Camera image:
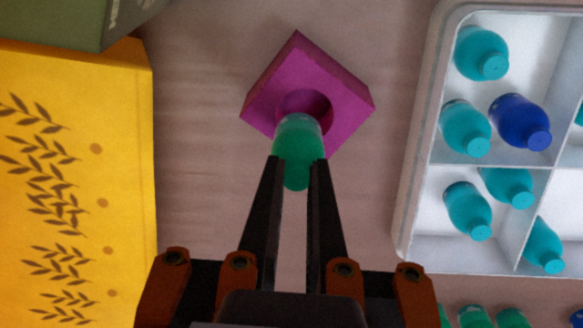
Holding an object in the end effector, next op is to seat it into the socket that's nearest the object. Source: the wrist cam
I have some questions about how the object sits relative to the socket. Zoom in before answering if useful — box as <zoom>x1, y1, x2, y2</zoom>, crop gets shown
<zoom>230, 50, 400, 220</zoom>
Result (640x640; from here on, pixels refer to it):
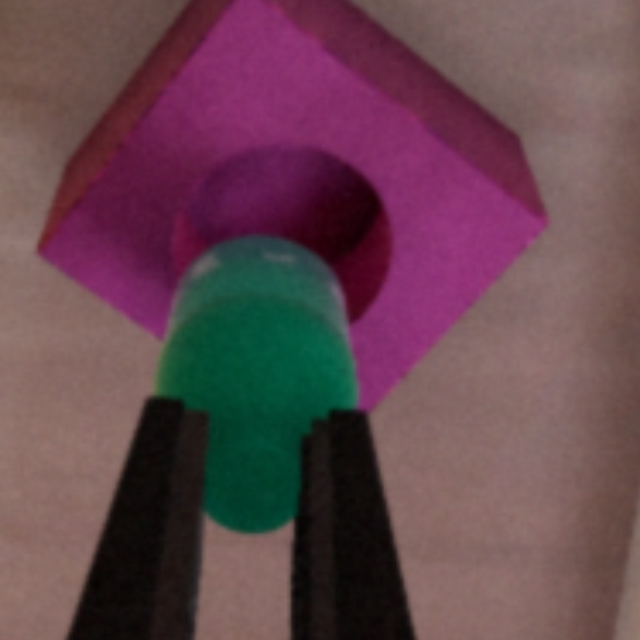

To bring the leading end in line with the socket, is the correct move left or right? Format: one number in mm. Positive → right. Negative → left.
+3.0

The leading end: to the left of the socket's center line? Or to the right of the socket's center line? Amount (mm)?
Left, 3.0 mm

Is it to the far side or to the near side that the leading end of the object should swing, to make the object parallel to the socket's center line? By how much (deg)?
Far side, 4°

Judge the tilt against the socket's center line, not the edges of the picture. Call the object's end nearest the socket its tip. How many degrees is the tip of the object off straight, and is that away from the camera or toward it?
4°, toward the camera

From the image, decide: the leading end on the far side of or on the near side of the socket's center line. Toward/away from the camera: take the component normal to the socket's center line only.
Far side

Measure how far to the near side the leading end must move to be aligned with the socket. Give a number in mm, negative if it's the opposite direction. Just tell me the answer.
+2.9

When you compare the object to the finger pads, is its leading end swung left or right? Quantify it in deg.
0°
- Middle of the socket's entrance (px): (282, 249)
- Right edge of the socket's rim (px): (392, 251)
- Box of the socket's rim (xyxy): [172, 143, 392, 347]
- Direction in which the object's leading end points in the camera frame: [0.04, -0.57, 0.82]
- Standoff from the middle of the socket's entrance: 14.0 mm
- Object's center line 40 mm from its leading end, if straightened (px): (253, 464)
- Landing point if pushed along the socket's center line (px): (260, 267)
